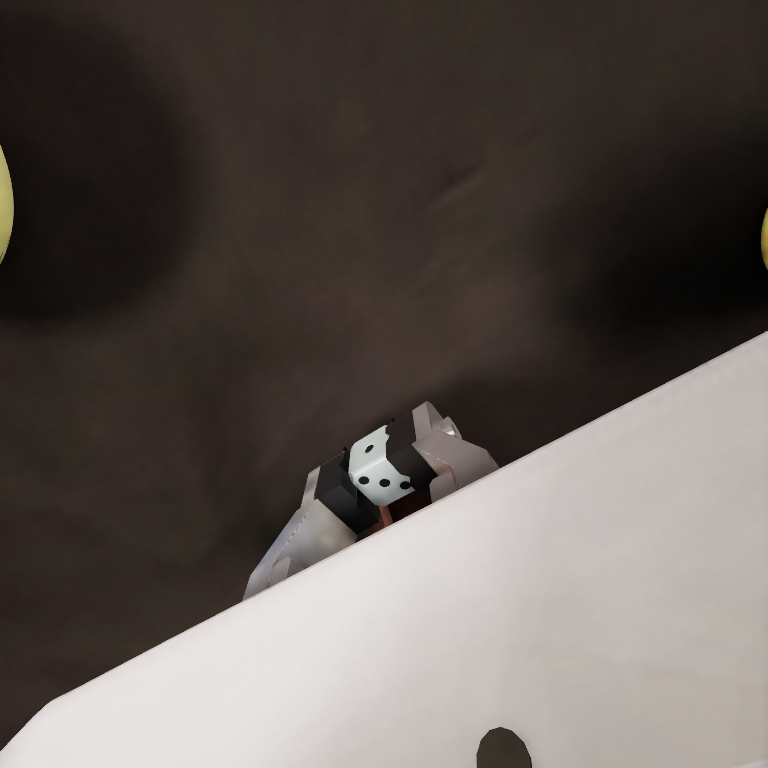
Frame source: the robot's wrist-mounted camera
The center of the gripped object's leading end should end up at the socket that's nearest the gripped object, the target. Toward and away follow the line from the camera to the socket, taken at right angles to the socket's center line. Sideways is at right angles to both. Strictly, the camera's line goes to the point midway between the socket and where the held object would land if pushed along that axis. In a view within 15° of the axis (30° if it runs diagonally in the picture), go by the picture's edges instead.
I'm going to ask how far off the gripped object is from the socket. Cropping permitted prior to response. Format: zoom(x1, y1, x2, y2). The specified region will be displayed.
zoom(350, 420, 490, 560)
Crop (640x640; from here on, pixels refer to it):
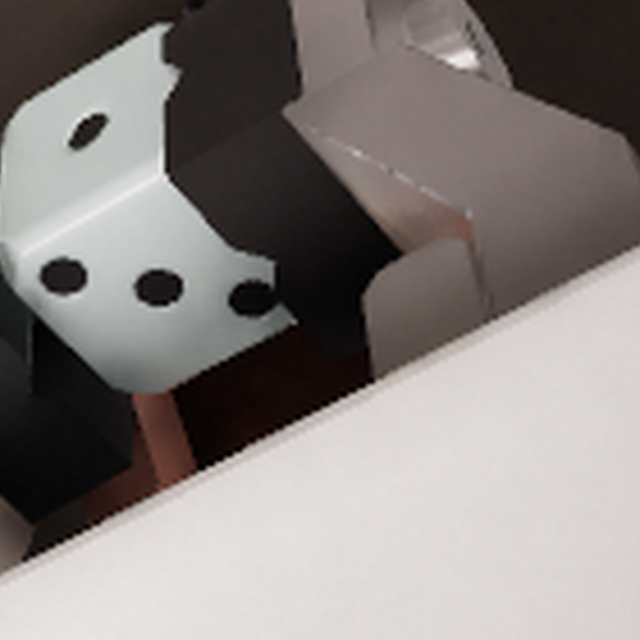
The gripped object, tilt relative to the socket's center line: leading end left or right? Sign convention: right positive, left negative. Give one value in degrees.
0
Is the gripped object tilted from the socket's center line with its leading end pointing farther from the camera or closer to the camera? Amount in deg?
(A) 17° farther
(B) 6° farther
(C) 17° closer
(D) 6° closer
C
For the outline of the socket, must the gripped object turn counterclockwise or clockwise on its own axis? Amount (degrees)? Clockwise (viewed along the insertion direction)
9° counterclockwise
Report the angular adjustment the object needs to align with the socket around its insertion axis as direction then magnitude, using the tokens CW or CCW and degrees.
CCW 9
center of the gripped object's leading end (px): (226, 279)
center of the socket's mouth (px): (235, 344)
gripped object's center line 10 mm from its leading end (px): (139, 185)
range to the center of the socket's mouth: 12.8 cm
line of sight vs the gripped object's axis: 55°
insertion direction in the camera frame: [0.45, 0.62, 0.64]
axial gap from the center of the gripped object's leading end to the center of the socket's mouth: 5.8 mm
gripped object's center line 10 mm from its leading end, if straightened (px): (159, 206)
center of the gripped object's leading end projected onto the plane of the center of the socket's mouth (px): (262, 318)
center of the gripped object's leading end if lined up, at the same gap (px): (199, 306)
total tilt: 17°
